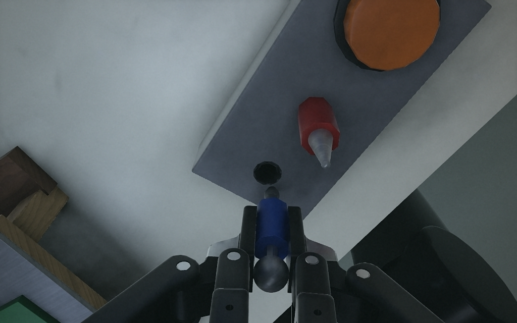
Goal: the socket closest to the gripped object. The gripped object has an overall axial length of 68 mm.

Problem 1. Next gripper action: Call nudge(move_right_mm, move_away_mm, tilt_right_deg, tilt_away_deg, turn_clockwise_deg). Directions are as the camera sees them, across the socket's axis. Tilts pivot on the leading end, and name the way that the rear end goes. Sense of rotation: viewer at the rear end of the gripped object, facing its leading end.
nudge(-2.5, -8.5, 0, 0, 0)
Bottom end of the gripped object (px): (271, 189)
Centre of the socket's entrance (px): (267, 173)
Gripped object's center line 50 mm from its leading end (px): (271, 256)
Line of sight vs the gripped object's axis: 35°
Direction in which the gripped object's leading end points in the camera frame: [0.03, -0.52, 0.86]
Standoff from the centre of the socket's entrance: 3.2 mm
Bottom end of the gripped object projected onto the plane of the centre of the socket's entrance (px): (271, 186)
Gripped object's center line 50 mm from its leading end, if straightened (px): (272, 256)
